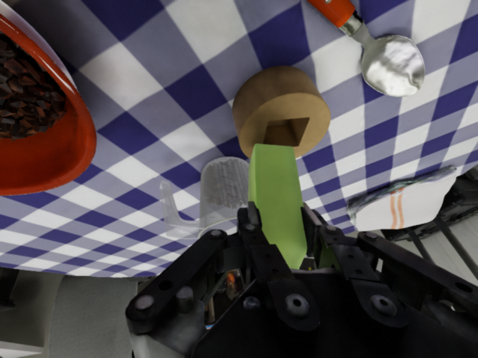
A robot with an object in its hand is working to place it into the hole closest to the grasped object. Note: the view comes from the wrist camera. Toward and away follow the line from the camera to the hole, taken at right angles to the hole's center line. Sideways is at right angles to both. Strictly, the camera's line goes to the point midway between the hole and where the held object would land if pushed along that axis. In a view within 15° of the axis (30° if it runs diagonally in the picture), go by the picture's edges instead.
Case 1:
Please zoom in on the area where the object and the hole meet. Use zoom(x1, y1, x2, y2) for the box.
zoom(170, 80, 360, 270)
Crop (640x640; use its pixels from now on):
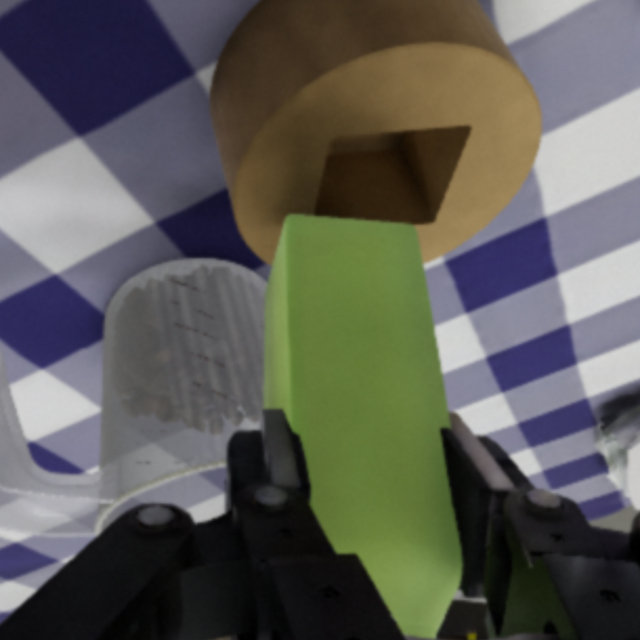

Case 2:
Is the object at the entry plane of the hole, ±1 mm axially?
no

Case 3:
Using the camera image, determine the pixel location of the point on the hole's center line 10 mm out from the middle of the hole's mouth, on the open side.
(398, 209)

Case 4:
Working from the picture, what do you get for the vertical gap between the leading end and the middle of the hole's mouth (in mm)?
19.2 mm

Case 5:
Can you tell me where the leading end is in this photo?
(336, 253)

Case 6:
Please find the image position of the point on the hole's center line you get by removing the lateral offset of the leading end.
(408, 235)

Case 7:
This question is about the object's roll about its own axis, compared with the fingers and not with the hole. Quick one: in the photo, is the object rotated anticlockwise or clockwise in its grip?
It's rotated clockwise in its grip.

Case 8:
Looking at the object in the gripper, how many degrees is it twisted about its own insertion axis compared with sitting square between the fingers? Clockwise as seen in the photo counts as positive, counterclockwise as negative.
5.0°

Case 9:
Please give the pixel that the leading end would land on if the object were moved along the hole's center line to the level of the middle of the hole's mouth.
(318, 200)

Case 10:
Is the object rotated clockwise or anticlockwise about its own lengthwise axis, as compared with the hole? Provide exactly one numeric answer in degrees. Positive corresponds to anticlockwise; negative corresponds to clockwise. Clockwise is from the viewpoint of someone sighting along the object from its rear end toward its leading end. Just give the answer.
-4.6

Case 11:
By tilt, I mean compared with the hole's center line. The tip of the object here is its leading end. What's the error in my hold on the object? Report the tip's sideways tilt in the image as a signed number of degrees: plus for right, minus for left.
10.1°

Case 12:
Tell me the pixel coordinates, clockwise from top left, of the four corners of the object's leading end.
(287, 208), (413, 220), (378, 293), (266, 283)

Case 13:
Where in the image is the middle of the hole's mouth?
(387, 183)

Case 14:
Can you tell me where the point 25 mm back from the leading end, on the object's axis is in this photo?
(344, 336)

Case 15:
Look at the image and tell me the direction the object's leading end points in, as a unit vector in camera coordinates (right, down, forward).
[0.00, -0.83, 0.56]

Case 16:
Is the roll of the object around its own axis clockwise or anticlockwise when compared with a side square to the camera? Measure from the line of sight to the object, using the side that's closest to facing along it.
clockwise

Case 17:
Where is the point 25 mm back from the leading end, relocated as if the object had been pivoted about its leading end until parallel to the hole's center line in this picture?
(363, 333)
